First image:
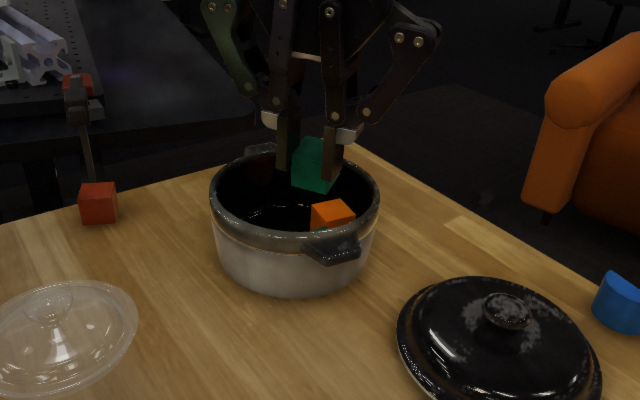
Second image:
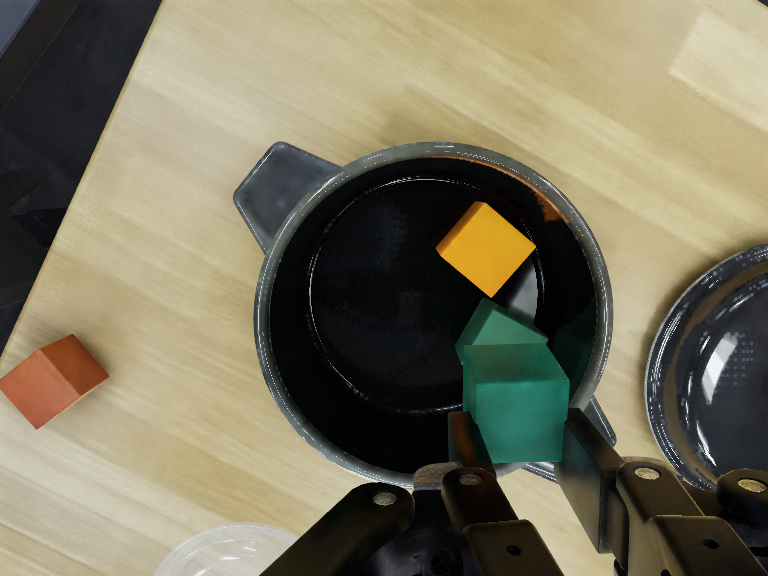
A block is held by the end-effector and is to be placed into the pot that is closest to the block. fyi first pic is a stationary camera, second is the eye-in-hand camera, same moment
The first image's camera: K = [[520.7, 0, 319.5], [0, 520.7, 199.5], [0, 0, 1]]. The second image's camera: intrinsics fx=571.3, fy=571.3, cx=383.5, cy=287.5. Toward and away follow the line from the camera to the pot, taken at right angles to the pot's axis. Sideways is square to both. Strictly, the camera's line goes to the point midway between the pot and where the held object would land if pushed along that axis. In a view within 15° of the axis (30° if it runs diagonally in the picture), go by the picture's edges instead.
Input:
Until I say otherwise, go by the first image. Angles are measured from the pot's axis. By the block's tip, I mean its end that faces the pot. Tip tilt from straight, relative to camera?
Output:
8° away from the camera.

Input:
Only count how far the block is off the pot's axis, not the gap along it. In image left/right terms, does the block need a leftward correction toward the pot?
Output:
Yes

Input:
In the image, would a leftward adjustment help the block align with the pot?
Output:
Yes

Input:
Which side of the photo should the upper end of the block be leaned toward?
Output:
The right.

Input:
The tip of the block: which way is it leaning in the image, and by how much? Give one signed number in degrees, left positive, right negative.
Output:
-3°

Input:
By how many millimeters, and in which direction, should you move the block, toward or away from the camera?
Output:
20.2 mm away from the camera
